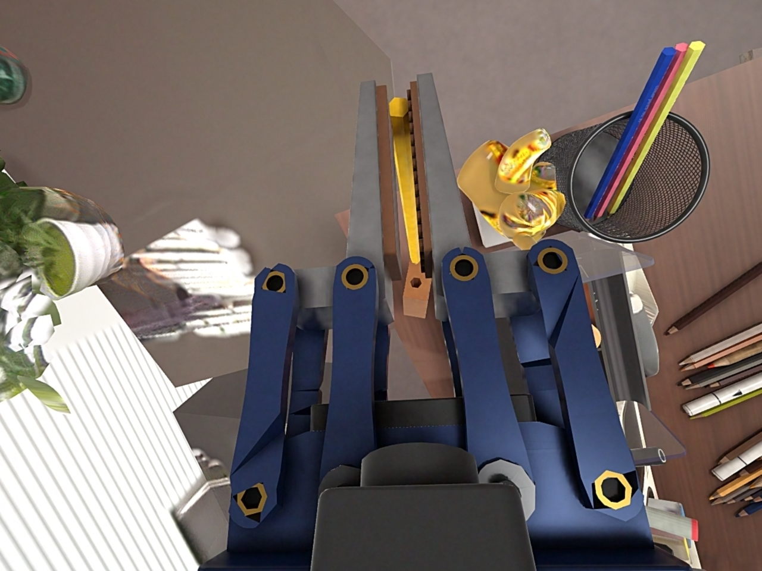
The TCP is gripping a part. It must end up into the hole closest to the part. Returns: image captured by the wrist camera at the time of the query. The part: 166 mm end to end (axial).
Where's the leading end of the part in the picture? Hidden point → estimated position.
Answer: (416, 263)
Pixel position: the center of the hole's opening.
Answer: (415, 282)
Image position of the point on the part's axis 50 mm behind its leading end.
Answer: (413, 239)
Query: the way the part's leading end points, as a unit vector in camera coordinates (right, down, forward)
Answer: [0.12, 0.23, 0.97]
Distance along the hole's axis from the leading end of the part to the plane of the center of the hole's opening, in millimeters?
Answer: 31.1 mm
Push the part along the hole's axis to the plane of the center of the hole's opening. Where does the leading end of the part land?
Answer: (415, 278)
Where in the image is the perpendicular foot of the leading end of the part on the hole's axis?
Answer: (416, 267)
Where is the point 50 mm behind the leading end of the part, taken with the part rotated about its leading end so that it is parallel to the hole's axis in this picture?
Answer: (417, 230)
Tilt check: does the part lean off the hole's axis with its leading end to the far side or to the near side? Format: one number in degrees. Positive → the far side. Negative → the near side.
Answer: +6
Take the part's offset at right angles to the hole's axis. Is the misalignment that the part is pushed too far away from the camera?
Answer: Yes
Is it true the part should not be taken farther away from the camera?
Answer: Yes
